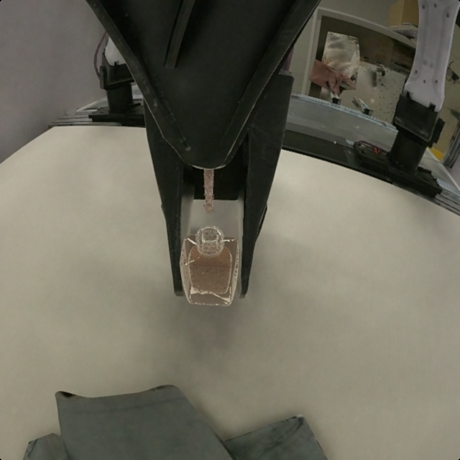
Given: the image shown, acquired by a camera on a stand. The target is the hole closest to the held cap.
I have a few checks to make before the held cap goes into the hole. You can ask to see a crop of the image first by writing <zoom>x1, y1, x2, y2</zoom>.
<zoom>150, 130, 270, 250</zoom>
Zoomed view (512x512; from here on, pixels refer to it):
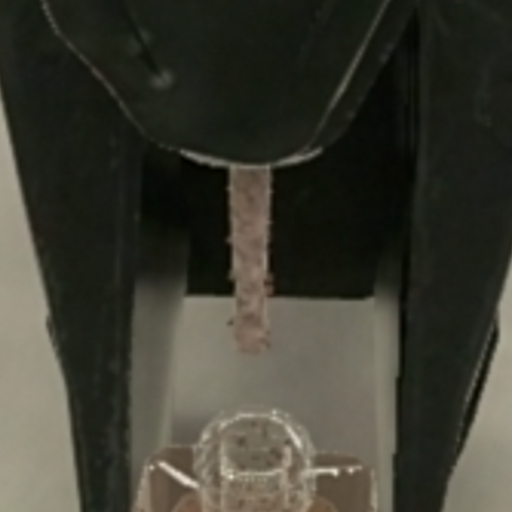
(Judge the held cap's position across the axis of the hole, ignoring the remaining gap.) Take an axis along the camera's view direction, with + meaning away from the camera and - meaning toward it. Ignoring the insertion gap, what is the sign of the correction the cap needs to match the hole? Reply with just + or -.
-
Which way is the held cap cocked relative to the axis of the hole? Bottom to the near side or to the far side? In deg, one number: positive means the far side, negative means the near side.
-3.5
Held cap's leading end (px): (253, 350)
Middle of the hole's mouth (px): (255, 442)
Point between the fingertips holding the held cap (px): (61, 27)
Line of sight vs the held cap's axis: 51.0 degrees
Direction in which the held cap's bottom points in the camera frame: [-0.06, 0.72, 0.69]
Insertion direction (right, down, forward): [-0.05, 0.68, 0.73]
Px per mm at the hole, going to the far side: 7.8
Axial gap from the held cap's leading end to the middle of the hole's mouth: 1 mm
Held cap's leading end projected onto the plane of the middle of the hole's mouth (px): (253, 357)
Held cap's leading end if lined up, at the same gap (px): (254, 435)
